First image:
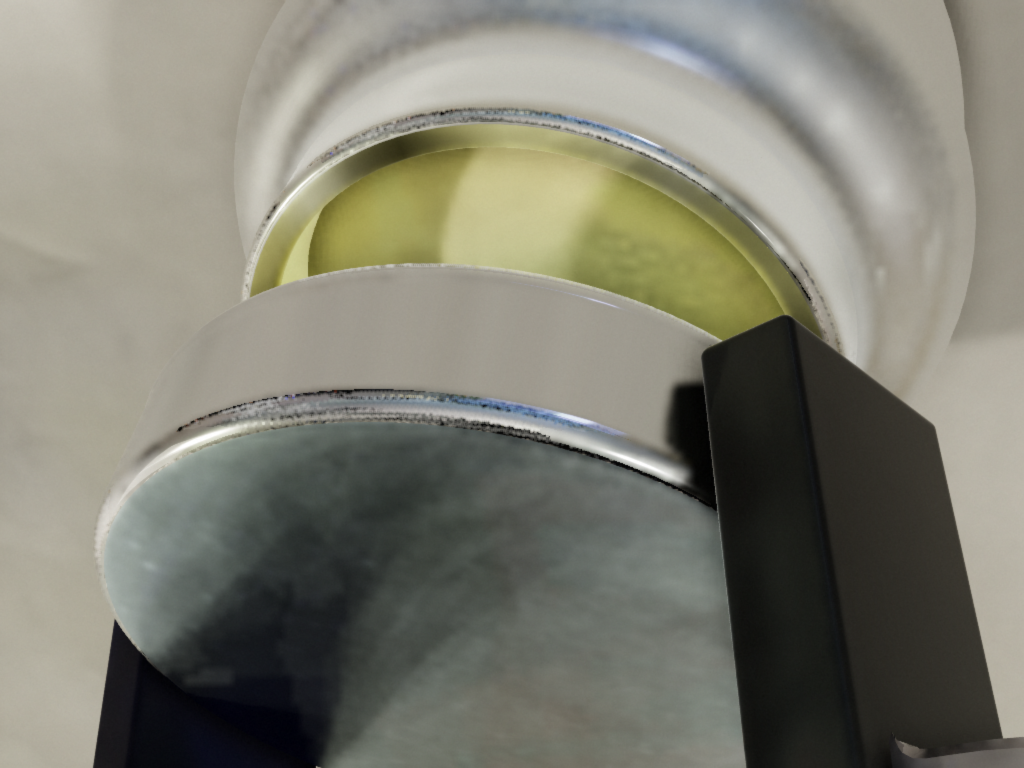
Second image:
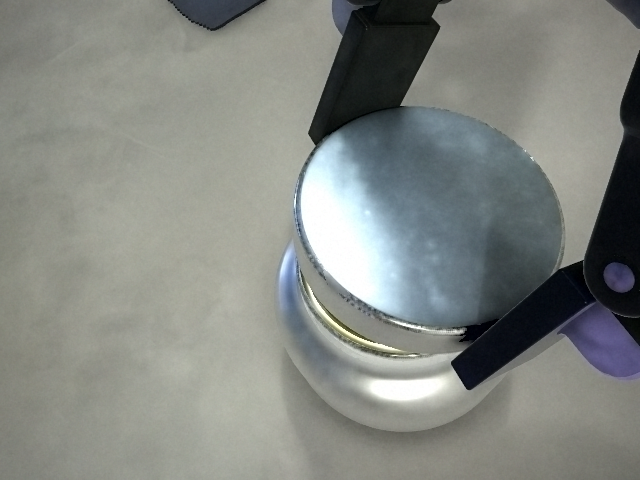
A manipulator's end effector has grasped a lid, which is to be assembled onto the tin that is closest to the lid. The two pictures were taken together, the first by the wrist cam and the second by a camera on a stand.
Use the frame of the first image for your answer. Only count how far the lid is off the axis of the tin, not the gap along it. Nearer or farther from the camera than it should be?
farther

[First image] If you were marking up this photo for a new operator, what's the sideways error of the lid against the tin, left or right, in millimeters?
Right, 1.4 mm

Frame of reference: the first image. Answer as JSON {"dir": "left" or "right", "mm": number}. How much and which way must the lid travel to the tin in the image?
{"dir": "left", "mm": 1.4}

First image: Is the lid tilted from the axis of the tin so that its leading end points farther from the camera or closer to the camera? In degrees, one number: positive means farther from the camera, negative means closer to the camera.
-8

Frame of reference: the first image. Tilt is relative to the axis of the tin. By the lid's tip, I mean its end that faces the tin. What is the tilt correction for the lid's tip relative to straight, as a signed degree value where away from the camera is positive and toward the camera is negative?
+8°
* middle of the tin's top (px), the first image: (526, 396)
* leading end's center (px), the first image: (495, 526)
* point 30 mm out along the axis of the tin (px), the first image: (433, 643)
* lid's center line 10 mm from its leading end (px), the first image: (475, 624)
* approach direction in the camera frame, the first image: [0.24, -0.62, 0.75]
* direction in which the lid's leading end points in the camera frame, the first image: [0.16, -0.74, 0.65]
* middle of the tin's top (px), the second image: (399, 253)
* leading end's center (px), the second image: (418, 232)
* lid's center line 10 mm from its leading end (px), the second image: (427, 211)
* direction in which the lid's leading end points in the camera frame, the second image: [-0.05, 0.50, 0.87]
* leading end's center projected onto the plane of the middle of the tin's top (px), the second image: (415, 254)
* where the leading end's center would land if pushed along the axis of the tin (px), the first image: (529, 433)
